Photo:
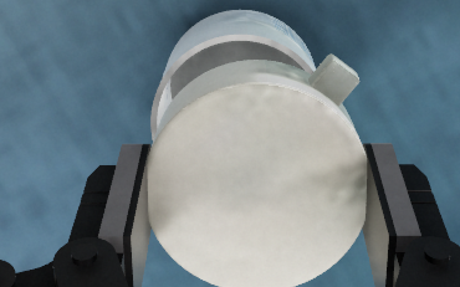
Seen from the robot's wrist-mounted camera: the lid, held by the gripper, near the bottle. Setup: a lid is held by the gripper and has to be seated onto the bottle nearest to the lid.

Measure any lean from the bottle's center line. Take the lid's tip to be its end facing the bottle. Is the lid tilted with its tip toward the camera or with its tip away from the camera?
It's tilted 8° with its tip toward the camera.
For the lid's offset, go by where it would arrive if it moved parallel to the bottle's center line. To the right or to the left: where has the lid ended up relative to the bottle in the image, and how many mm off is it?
To the right, 4 mm
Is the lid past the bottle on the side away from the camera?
Yes
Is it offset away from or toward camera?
Away
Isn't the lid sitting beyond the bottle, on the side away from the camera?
Yes
